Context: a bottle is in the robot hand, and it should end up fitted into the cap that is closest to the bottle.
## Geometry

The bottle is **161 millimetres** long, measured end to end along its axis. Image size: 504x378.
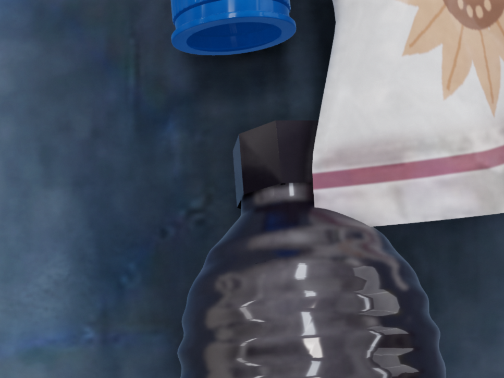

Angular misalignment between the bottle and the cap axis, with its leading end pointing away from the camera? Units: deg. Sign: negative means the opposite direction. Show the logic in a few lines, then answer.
If it were straight, the bottle would be seen about 85° from end-on
It's seen about 67° from end-on
Its rear end leans 85 - 67 = 18° toward the camera, so its leading end points away from the camera
Final answer: 18

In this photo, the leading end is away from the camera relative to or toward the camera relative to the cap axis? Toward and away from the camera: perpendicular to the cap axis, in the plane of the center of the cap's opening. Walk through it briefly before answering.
Leading end at (284, 142), cap at (234, 38)
Gap along the axis ≈ 29.5 mm
Pushed straight in, it lands at (272, 22)
Its miss has a component of 10.8 px toward the camera
Scale that way ≈ 1.19 px/mm
Offset = 10.8 / 1.19 = 9.1 mm
Final answer: Toward

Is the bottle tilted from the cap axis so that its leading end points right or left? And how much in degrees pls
1° right
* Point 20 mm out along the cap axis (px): (242, 114)
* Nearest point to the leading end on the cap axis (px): (246, 150)
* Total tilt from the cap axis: 18°
